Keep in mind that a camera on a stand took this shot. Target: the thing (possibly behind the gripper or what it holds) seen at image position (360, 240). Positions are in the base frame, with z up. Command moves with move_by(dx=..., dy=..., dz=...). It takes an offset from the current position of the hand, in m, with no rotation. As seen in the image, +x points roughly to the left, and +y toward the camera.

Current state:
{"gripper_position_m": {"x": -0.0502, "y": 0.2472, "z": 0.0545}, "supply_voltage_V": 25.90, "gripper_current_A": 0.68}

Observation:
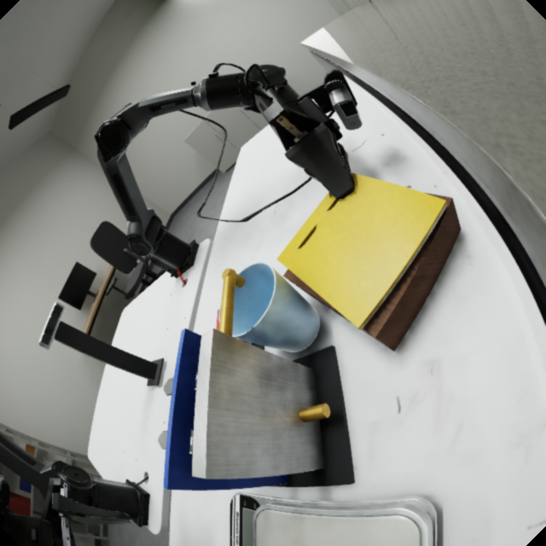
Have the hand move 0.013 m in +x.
move_by(dx=0.0130, dy=0.0000, dz=0.0000)
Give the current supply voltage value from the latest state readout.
25.90 V
